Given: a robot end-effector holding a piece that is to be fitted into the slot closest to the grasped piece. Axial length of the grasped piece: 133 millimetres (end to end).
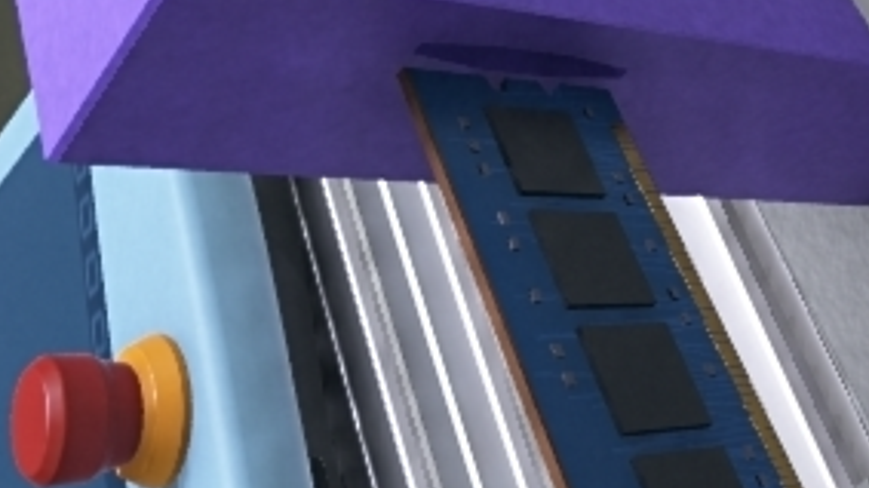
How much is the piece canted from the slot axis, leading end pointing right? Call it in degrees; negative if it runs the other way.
-1
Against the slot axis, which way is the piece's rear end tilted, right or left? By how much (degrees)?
1° right
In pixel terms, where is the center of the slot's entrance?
(526, 62)
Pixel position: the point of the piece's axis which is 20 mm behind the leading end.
(573, 230)
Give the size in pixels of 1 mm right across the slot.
8.8
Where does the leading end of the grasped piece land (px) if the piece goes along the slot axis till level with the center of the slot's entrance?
(504, 72)
